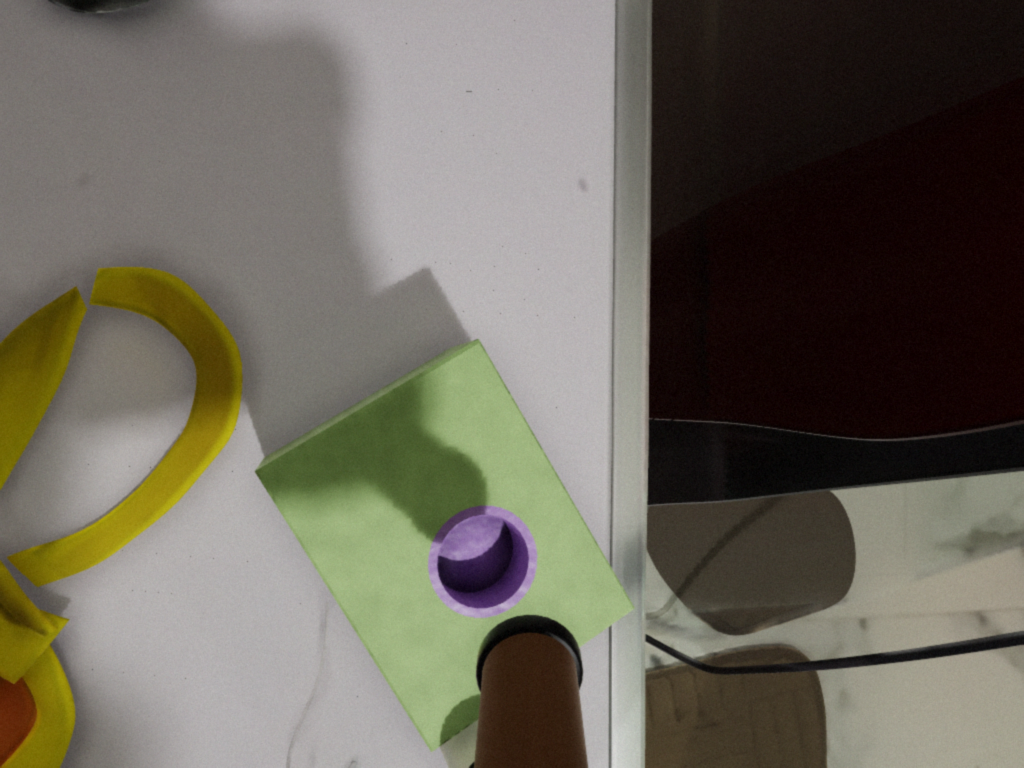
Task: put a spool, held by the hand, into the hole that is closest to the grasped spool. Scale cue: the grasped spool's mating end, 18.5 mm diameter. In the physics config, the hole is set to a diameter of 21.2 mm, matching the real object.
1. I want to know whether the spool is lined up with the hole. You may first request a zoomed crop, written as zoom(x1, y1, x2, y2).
zoom(330, 398, 700, 768)
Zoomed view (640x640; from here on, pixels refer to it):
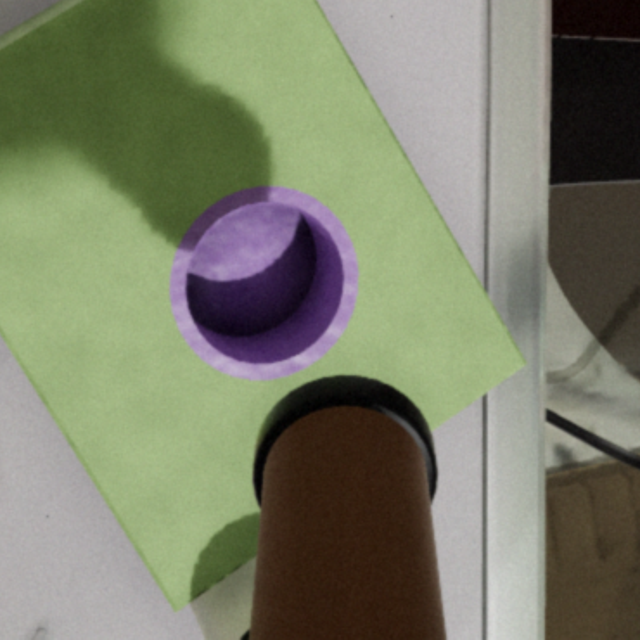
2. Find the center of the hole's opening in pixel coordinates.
[265, 282]
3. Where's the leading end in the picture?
[344, 454]
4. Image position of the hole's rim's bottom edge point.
[265, 364]
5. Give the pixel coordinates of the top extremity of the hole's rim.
[265, 201]
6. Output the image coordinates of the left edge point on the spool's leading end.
[253, 449]
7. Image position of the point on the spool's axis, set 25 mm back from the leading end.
[351, 616]
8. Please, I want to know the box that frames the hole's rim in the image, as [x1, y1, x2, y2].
[186, 202, 343, 364]
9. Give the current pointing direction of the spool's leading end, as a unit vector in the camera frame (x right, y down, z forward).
[0.00, -0.23, 0.97]
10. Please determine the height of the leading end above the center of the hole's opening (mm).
41.8 mm
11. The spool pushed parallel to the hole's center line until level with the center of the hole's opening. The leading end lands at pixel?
[261, 352]
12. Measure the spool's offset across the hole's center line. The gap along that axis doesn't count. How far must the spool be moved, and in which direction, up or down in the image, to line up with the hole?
9.1 mm up
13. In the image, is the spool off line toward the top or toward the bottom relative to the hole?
Toward the bottom
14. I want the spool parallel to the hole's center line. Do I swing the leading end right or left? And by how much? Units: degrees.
left, 13 degrees
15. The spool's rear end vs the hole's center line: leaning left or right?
left
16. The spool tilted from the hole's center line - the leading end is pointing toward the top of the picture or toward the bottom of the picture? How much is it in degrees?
up, 14 degrees
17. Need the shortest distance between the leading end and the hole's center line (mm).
9.1 mm
